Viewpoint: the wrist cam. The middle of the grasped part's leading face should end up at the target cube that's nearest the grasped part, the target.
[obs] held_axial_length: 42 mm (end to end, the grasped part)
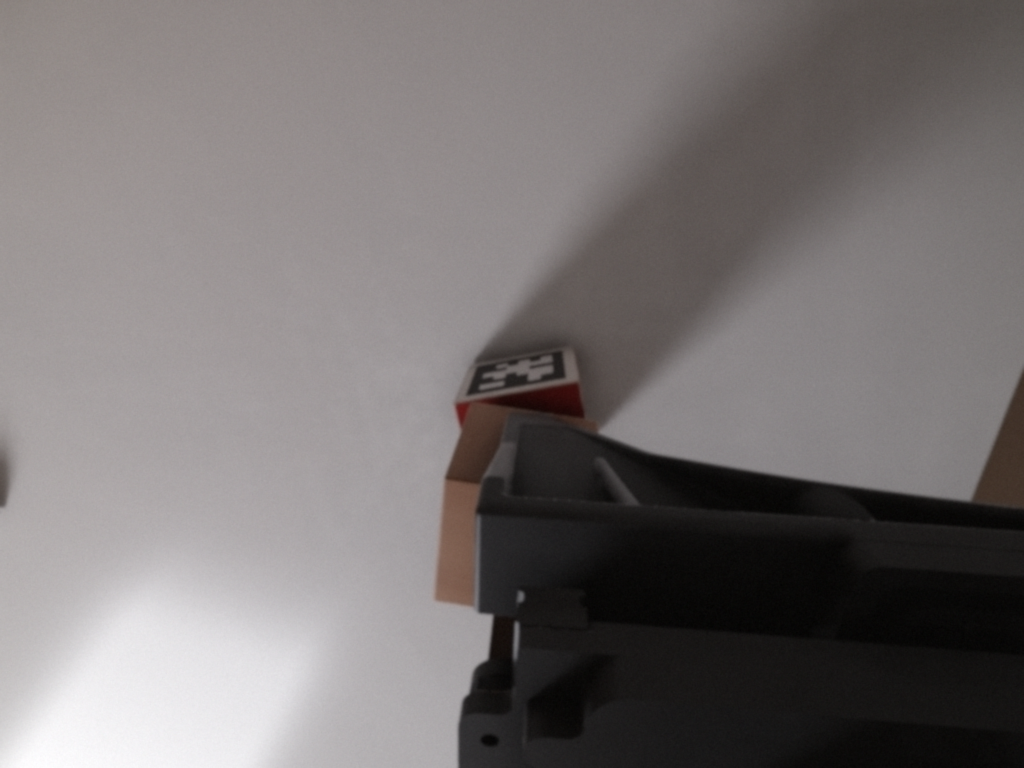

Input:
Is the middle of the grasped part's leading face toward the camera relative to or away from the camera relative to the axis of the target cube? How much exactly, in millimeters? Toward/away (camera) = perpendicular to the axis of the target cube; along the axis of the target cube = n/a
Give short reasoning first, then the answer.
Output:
Leading end at [526, 464], target cube at [528, 450]
Gap along the axis ≈ 2.6 mm
Pushed straight on, it lands at [526, 460]
Its miss has a component of 10.6 px away from the camera
Scale that way ≈ 2.83 px/mm
Offset = 10.6 / 2.83 = 3.7 mm
Final answer: Away, 3.7 mm

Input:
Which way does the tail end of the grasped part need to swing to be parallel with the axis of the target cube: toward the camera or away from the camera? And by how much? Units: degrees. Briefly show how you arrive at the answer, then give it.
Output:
If it were straight, the grasped part would be seen about 27° from end-on
It's seen about 32° from end-on
Its tail end leans 32 - 27 = 5° away from the camera, so its leading end points toward the camera
Final answer: Toward, 5°

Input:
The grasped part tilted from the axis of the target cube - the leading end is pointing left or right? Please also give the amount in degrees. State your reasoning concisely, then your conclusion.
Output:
Leading end at [526, 464]
10 mm back along its center line: [524, 482]
If it were straight, that would be at [525, 480]
The difference has a component of 0.9 px left
At about 3.35 px/mm, that's 0.9 / 3.35 = 0.3 mm
Its tail end leans asin(0.3 / 10) = 2° that way, so its leading end points right
Final answer: Right, 2°

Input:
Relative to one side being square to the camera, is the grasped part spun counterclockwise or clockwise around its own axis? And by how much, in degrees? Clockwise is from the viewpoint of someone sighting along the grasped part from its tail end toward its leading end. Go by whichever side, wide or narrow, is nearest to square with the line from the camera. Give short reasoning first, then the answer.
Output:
Across its leading end, its midline runs from [465, 455] to [588, 474]
Square to the camera, that would run from [465, 457] to [588, 471]
So it's rolled about 3° clockwise
Final answer: Clockwise, 3°

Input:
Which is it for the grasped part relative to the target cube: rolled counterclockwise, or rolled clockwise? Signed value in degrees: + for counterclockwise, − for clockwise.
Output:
-20

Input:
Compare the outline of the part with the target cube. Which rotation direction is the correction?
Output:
Counterclockwise

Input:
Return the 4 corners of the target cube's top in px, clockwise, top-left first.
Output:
[451, 403], [580, 379], [601, 495], [480, 514]

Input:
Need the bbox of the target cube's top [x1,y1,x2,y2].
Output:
[451, 379, 601, 514]

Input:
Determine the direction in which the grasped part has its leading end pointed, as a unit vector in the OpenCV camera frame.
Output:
[0.08, -0.39, 0.92]

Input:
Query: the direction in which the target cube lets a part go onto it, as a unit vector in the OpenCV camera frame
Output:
[0.05, -0.32, 0.94]

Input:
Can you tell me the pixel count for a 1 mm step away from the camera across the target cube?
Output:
2.8

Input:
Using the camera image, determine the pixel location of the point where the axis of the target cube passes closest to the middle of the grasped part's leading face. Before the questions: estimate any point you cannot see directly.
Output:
[527, 453]
